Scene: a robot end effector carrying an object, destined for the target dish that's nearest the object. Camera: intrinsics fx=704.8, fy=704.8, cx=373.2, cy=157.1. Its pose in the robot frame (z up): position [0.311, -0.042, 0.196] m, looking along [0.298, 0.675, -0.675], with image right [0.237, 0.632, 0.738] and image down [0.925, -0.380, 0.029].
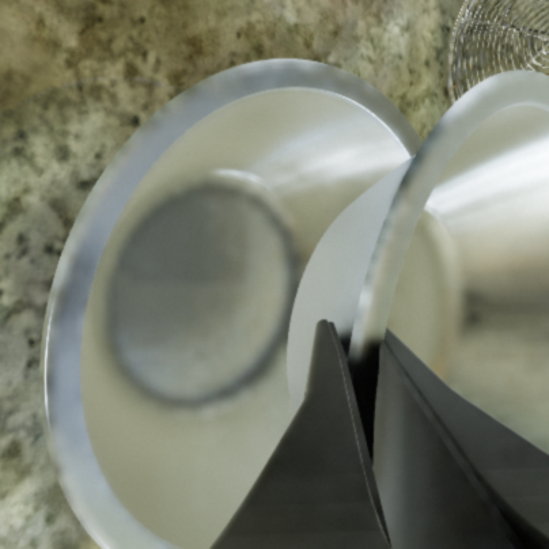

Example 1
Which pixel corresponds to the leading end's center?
[375, 324]
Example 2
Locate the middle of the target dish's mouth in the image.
[305, 316]
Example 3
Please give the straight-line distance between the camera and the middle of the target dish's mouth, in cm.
20.0 cm
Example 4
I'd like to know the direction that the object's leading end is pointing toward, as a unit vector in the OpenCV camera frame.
[-0.79, -0.03, 0.61]
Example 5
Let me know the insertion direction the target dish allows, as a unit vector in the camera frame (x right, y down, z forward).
[-0.74, -0.03, 0.67]
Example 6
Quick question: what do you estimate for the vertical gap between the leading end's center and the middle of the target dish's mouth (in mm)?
8.6 mm
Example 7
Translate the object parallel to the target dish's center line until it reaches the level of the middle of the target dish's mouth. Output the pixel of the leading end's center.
[354, 319]
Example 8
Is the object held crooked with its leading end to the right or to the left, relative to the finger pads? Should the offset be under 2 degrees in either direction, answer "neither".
Left
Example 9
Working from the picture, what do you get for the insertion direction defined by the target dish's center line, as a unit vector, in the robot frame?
[0.00, 0.00, -1.00]
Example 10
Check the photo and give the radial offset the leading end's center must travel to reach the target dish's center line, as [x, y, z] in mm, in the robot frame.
[-11.1, -16.5, 0.0]
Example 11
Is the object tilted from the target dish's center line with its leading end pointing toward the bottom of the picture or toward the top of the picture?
Down
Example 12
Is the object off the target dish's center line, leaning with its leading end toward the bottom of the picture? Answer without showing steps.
Yes
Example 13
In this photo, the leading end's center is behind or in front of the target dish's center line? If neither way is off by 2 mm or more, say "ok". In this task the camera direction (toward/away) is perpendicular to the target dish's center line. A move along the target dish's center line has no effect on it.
Behind
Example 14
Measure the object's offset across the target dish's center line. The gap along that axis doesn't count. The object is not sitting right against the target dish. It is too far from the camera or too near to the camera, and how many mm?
Too far from the camera, by 19.7 mm.
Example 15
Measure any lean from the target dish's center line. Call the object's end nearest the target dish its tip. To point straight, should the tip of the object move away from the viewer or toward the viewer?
away
